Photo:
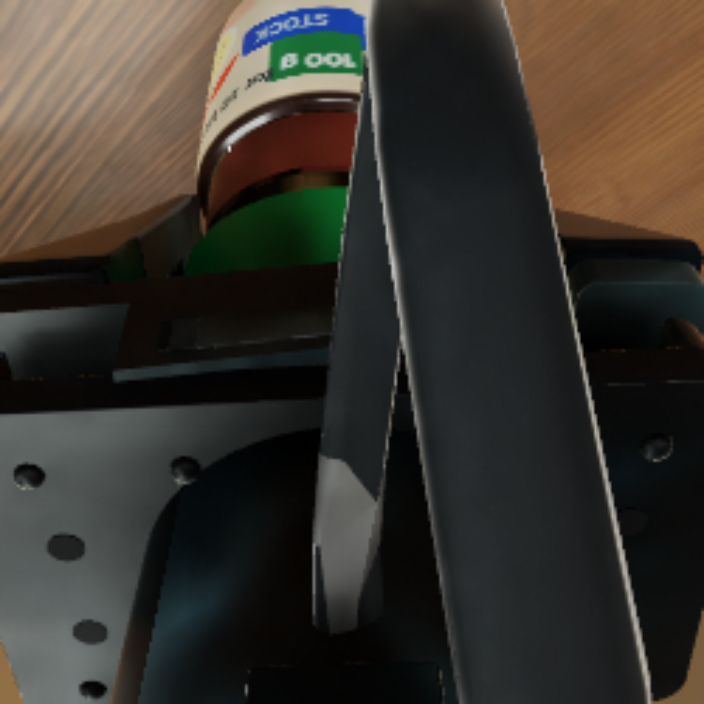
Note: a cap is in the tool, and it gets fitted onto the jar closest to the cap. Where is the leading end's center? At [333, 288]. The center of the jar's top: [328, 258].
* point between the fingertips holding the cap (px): [331, 219]
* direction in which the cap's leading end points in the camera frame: [-0.02, -0.72, 0.69]
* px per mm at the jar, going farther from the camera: 2.8
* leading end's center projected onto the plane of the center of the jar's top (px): [332, 256]

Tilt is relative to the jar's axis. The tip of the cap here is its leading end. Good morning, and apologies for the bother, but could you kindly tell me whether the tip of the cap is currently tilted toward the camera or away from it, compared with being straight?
Toward

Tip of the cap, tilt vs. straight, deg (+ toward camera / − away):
3°
